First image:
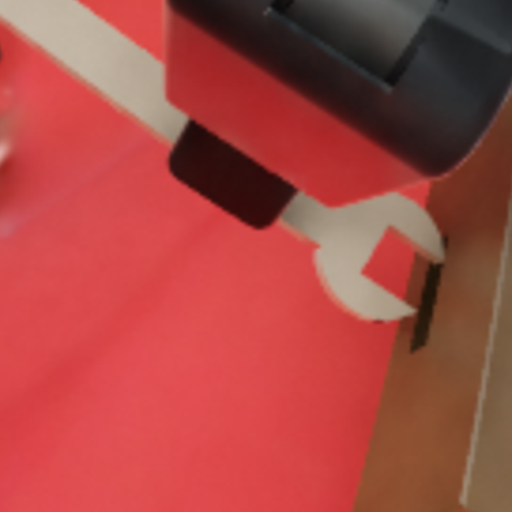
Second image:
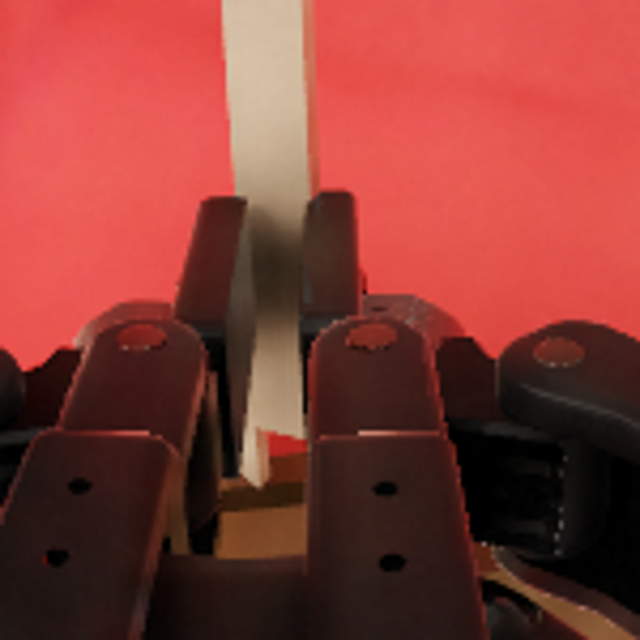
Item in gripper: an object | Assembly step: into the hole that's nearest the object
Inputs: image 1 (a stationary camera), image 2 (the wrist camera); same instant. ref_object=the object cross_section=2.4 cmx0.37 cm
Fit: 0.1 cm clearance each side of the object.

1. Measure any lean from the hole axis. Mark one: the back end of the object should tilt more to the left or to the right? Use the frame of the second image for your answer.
left
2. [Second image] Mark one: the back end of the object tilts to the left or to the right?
right
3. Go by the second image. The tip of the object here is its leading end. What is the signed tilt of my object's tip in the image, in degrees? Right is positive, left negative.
-8°
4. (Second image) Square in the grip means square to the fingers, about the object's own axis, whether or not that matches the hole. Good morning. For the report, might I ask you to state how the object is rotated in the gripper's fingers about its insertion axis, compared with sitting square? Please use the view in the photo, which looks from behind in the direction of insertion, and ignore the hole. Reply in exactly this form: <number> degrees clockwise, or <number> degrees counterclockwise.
22 degrees clockwise
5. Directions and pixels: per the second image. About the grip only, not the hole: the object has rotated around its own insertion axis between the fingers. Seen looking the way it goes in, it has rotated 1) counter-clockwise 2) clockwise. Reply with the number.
2
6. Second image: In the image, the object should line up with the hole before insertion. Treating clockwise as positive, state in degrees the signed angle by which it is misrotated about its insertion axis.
+21°
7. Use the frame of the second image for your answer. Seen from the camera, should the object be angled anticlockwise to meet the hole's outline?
Yes
